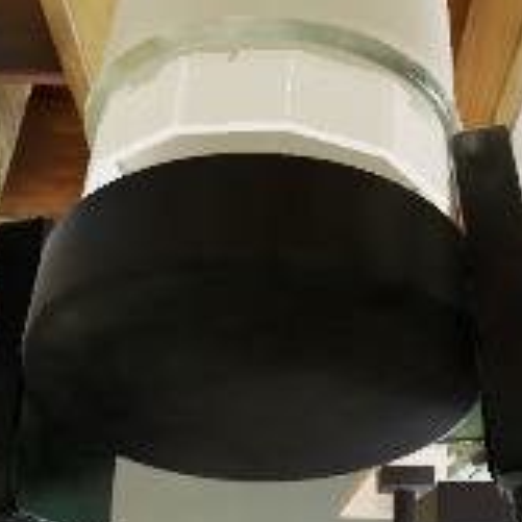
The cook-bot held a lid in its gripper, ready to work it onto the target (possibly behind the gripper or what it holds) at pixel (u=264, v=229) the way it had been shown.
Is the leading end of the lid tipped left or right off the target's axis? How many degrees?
2 degrees left
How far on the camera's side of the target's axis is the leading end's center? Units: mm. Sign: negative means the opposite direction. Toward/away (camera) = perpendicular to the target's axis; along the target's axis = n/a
-1.0
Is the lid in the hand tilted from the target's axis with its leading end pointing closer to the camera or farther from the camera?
farther
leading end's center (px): (258, 301)
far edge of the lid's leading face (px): (252, 400)
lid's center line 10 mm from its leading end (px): (255, 375)
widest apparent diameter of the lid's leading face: 436 px
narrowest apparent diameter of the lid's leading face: 252 px
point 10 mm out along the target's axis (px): (258, 306)
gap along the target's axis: 8.9 mm
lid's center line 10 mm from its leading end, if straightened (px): (252, 382)
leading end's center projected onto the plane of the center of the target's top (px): (264, 233)
